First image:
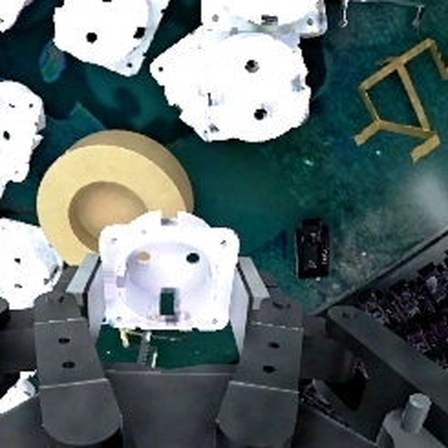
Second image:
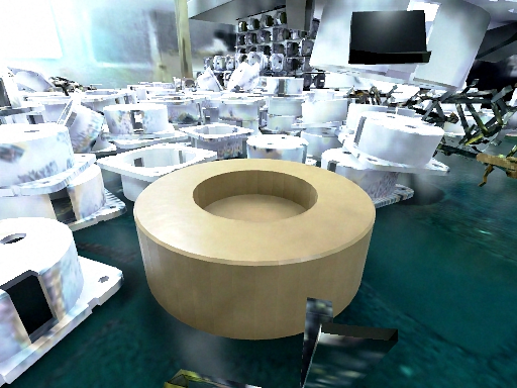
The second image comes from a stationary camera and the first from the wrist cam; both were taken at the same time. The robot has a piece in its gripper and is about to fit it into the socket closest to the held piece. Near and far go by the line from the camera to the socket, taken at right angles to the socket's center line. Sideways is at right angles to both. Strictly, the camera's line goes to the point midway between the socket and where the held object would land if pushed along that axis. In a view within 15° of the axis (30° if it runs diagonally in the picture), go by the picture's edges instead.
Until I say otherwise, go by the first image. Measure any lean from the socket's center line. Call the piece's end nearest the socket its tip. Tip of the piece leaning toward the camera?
No
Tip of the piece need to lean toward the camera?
Yes
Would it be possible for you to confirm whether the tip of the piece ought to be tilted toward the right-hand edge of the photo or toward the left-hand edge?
It ought to be tilted toward the right-hand edge.
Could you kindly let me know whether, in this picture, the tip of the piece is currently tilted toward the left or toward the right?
The tip is tilted toward the left.
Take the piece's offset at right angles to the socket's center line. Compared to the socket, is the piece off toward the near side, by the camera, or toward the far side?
Toward the near side, 19.7 mm.
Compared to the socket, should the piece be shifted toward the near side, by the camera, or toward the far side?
Toward the far side, 19.7 mm.
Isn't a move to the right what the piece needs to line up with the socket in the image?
No
